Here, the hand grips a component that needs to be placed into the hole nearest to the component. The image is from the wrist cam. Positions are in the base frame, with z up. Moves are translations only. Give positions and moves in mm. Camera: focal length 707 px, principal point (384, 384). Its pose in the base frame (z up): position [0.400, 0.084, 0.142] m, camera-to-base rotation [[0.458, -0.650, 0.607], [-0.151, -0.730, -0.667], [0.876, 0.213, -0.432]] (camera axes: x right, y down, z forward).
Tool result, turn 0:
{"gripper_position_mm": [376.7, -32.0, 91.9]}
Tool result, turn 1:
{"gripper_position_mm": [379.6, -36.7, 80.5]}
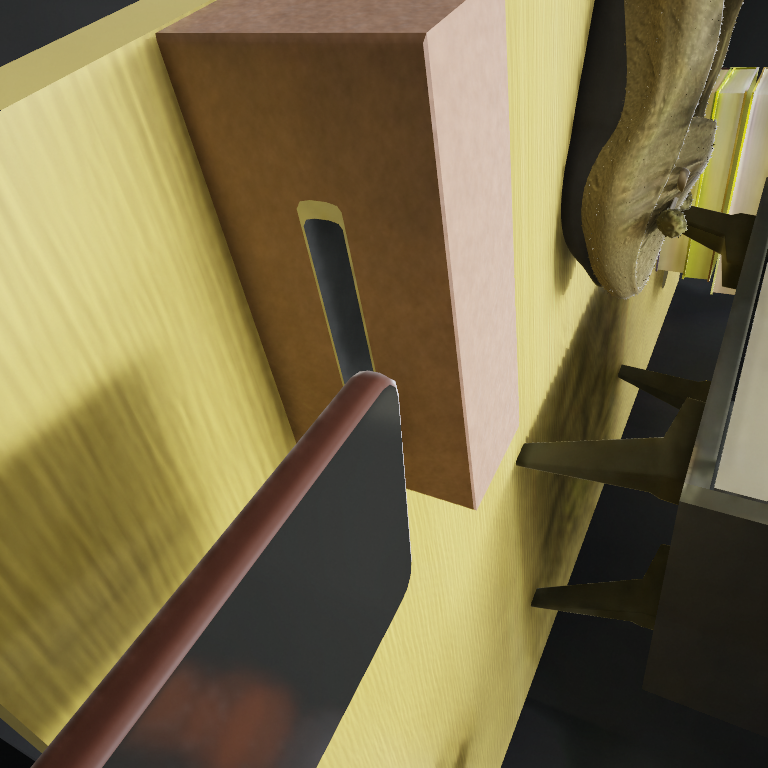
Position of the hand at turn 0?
[376.7, -32.0, 91.9]
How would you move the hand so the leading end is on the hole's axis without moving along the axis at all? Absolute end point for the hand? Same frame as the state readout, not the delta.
[379.6, -22.7, 53.0]
